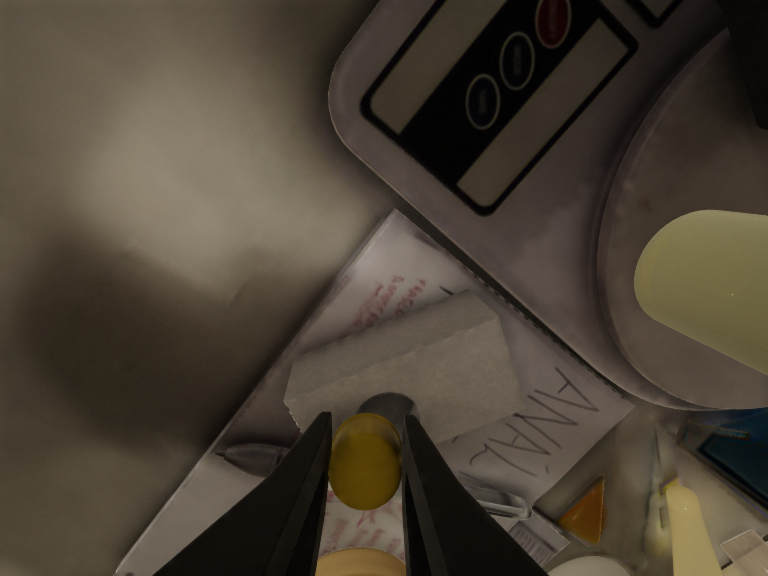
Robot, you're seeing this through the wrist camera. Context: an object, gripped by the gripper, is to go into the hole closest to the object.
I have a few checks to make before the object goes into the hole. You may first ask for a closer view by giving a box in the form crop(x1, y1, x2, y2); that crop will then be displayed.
crop(300, 370, 480, 550)
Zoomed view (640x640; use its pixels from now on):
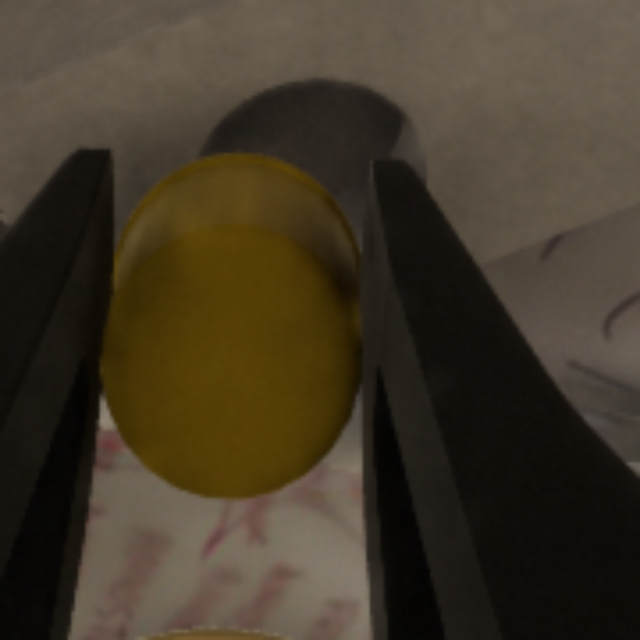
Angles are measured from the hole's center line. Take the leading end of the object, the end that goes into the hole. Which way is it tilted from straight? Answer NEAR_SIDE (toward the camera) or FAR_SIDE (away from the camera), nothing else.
FAR_SIDE
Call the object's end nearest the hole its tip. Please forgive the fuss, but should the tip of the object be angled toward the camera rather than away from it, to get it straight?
Yes
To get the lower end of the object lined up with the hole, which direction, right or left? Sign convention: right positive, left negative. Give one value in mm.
8
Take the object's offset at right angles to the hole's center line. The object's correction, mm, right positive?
8 mm
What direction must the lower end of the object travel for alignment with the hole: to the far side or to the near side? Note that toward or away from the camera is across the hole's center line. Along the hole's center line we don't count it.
far side
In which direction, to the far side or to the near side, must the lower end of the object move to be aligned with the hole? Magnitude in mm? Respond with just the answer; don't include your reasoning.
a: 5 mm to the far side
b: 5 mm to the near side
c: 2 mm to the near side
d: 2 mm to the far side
d
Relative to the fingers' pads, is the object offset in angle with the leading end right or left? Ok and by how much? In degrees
0 deg
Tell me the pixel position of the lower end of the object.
(237, 281)
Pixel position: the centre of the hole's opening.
(311, 182)
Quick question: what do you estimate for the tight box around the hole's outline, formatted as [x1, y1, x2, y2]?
[193, 79, 427, 279]
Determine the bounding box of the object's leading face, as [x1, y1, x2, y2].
[111, 151, 363, 414]
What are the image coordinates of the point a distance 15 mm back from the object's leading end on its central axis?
(233, 344)
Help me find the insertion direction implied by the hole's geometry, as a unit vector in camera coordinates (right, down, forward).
[-0.11, -0.30, 0.95]
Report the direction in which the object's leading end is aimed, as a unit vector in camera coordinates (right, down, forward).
[-0.02, 0.12, 0.99]
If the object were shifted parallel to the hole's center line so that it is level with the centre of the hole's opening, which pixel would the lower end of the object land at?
(228, 180)
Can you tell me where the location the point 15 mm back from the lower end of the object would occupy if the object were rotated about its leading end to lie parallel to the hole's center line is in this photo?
(250, 423)
